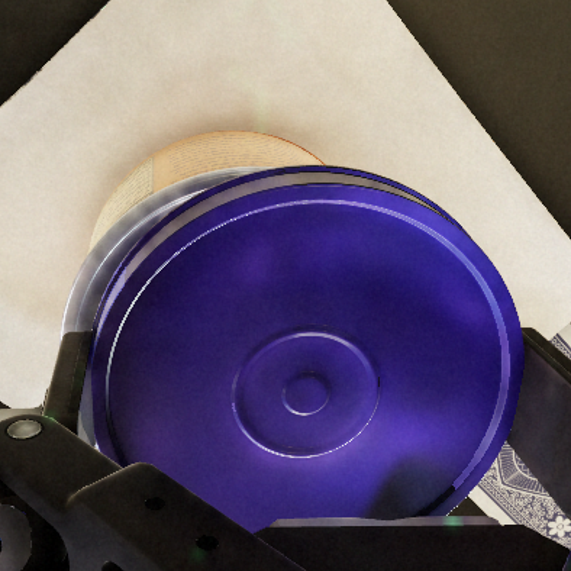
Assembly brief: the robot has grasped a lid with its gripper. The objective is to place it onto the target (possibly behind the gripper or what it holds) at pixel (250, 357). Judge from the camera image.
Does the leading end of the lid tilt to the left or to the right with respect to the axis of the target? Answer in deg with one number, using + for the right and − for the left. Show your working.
Leading end at (296, 369)
10 mm back along its center line: (305, 392)
If it were straight, that would be at (305, 392)
The difference has a component of 0.4 px to the right
At about 5.07 px/mm, that's 0.4 / 5.07 = 0.1 mm
Its back end leans asin(0.1 / 10) = 1° that way, so its leading end points to the left
So: -1
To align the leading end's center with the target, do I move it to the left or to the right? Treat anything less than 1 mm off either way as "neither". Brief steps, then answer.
Leading end at (296, 369), target at (250, 357)
Gap along the axis ≈ 12.5 mm
Pushed straight on, it lands at (287, 344)
Its miss has a component of 38.8 px to the right
Scale that way ≈ 4.41 px/mm
Offset = 38.8 / 4.41 = 8.8 mm
So: left
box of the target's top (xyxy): [57, 167, 439, 514]
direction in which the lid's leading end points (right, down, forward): [-0.03, -0.36, 0.93]
